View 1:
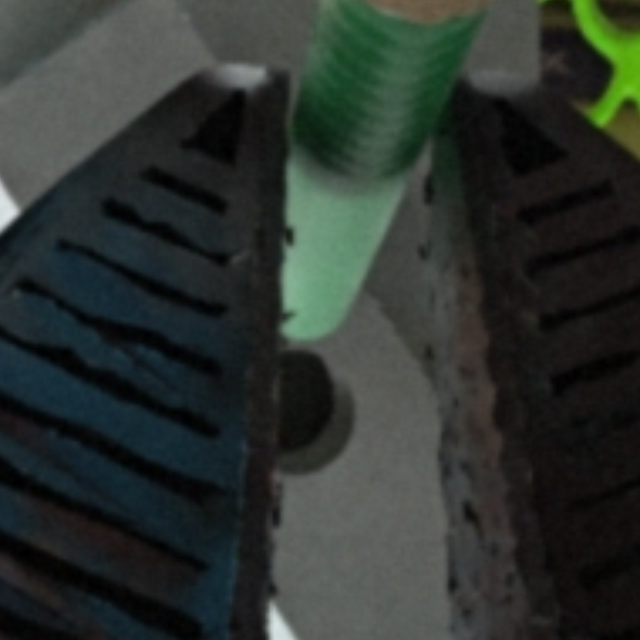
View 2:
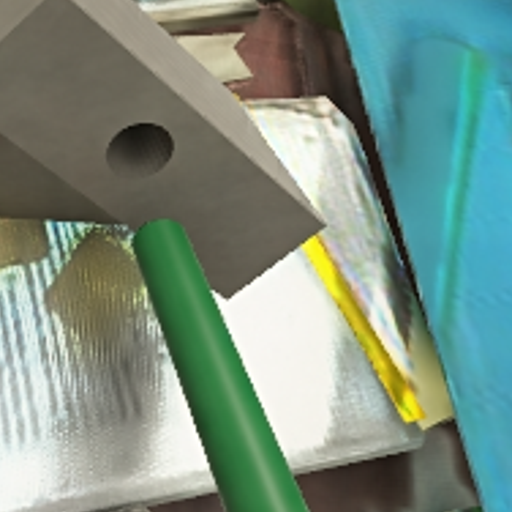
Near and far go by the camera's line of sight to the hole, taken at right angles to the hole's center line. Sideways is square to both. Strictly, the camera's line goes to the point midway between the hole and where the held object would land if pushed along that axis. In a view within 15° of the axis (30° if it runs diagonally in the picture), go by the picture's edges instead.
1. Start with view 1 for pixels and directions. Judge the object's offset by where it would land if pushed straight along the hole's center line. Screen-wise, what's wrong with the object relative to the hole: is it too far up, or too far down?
It's too far up on the screen.
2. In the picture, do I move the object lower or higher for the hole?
Move it lower in the picture.
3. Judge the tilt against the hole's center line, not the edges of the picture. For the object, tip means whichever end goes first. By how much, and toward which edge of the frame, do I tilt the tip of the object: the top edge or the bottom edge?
7.5° toward the top edge
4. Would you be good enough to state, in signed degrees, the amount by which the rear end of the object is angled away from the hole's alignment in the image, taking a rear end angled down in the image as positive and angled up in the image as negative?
-7.5°
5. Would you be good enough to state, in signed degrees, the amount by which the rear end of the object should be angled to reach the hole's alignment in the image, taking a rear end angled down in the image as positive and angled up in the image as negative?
+7.5°
